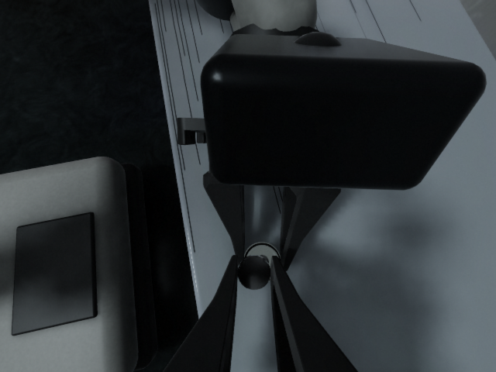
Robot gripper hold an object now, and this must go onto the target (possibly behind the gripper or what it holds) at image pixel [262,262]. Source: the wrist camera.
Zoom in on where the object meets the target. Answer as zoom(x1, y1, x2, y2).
zoom(220, 200, 330, 310)
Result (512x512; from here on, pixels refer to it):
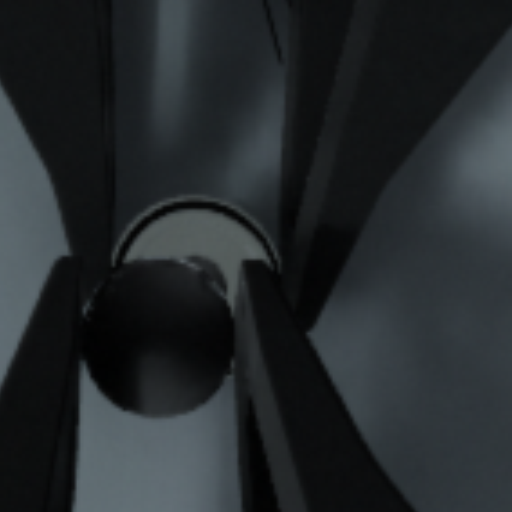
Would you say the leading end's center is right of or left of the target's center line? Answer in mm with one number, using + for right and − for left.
-8
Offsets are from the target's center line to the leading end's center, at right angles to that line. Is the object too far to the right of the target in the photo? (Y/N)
N
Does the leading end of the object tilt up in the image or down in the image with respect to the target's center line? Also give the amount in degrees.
Hard to tell from this view: somewhere between 26 degrees up and 14 degrees down. I'd look again from closer, or from another side.
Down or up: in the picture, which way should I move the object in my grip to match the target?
up
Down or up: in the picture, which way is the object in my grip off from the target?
down
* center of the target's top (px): (198, 292)
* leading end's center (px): (157, 332)
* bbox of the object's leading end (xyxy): [82, 254, 233, 411]
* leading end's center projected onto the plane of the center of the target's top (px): (151, 305)
